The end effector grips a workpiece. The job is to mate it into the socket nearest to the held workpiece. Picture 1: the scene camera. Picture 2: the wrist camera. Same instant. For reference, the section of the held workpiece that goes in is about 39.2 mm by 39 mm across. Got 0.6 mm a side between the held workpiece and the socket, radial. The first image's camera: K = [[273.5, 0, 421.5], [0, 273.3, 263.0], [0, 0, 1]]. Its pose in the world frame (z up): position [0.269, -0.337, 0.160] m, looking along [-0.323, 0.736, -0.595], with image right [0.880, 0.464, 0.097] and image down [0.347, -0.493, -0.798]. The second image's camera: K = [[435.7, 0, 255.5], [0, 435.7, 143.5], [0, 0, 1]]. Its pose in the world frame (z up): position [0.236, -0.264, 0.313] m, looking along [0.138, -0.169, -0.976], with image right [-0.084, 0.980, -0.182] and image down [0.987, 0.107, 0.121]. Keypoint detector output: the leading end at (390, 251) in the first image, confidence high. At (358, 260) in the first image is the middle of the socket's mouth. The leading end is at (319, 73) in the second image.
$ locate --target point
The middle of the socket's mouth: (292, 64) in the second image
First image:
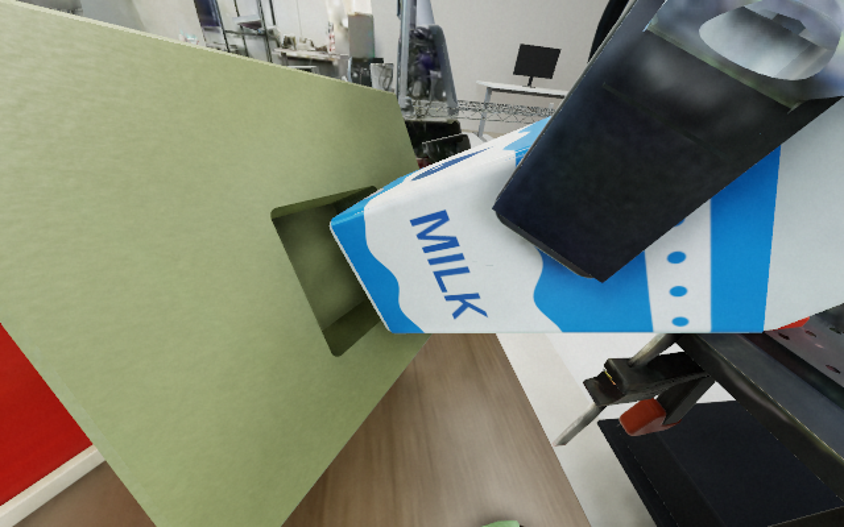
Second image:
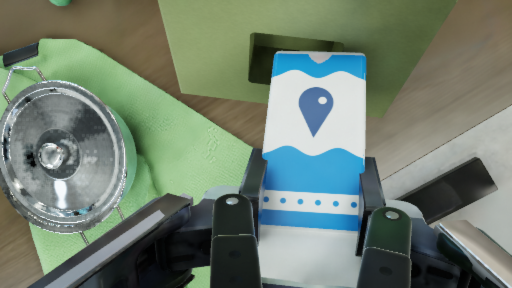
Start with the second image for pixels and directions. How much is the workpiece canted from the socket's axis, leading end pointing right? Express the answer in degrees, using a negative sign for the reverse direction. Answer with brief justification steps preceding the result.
Leading end at (319, 73)
50 mm back along its center line: (312, 175)
If it were straight, that would be at (311, 175)
The difference has a component of 1.3 px right
At about 2.43 px/mm, that's 1.3 / 2.43 = 0.5 mm
Its rear end leans asin(0.5 / 50) = 1° that way, so its leading end points left
So: -1
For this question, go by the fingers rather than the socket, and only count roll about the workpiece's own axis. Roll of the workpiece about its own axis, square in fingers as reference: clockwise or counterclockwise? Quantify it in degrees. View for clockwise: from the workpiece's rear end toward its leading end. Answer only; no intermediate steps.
counterclockwise, 4°
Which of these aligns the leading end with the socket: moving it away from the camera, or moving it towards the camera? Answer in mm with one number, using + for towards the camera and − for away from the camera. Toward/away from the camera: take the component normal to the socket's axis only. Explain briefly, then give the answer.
The second image: leading end at (319, 73), socket at (292, 64)
The first image: leading end at (390, 251), socket at (358, 260)
Let g be the gap along the axis, d the offset away from the second image's camera, and s the offset to the right in the second image
s ≈ 12.7 mm
In the second image it looks 2.9 mm out along the axis: 0.82 g + 0.57 d - 0.02 s = 2.9
In the first image it looks -0.5 mm across the axis (down is positive): 0.96 d - 0.28 s = -0.5
Solving: g = 1.6 mm, d = 3.2 mm
So: 3.2
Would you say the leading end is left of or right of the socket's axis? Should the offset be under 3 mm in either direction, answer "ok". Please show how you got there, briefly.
Leading end at (319, 73), socket at (292, 64)
Gap along the axis ≈ 1.7 mm
Pushed straight in, it lands at (319, 70)
Its miss has a component of 27.6 px right
Scale that way ≈ 2.18 px/mm
Offset = 27.6 / 2.18 = 12.7 mm
So: right
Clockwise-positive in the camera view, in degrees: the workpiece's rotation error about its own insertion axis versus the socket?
-10°
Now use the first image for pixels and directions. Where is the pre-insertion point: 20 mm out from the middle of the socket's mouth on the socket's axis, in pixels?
(412, 248)
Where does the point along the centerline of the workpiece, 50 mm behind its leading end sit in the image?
(553, 217)
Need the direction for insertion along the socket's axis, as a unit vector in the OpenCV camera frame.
[-0.82, 0.14, 0.56]
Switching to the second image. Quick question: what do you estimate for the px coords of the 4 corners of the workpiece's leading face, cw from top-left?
(274, 48), (364, 49), (358, 95), (282, 93)
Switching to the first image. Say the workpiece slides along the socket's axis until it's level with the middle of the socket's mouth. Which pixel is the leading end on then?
(386, 252)
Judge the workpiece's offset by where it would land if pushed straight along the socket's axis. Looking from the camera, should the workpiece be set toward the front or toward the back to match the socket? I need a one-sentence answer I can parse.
It should be set toward the front.
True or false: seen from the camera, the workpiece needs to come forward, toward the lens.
True
